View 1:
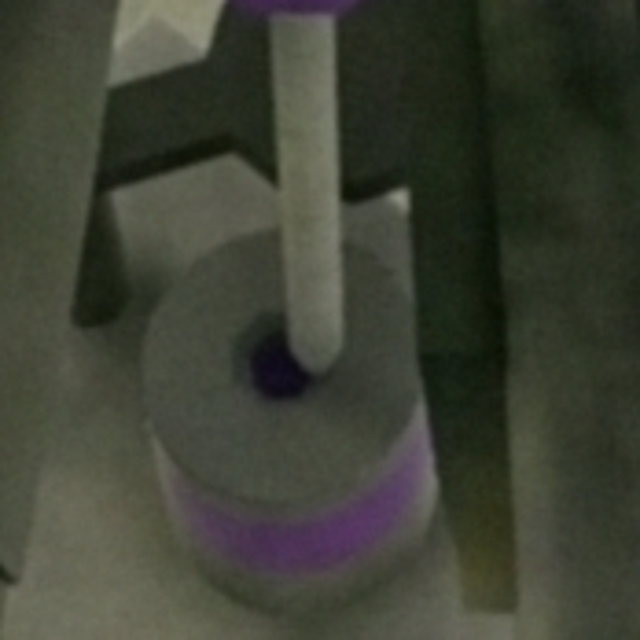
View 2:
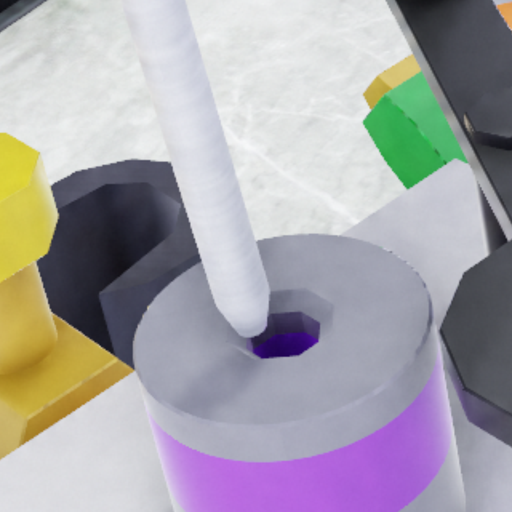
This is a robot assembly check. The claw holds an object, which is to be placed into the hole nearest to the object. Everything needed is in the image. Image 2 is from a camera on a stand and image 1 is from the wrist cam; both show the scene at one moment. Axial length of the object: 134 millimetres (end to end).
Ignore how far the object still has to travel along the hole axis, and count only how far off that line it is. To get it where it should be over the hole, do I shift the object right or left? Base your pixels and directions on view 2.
right
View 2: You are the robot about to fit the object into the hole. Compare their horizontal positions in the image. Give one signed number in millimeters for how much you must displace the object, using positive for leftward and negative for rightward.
-3 mm
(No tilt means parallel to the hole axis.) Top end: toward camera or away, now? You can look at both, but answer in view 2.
toward
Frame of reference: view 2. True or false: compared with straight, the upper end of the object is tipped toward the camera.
True
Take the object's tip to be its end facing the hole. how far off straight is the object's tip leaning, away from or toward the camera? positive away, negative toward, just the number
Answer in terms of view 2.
+2°
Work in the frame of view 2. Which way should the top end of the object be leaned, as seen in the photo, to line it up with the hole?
Right
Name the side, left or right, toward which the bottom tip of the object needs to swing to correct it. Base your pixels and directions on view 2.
left
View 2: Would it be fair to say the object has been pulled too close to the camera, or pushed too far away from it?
pulled
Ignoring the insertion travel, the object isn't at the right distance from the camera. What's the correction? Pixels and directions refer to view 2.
Move it farther from the camera.
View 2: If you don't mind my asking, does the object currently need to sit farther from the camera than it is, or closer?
farther
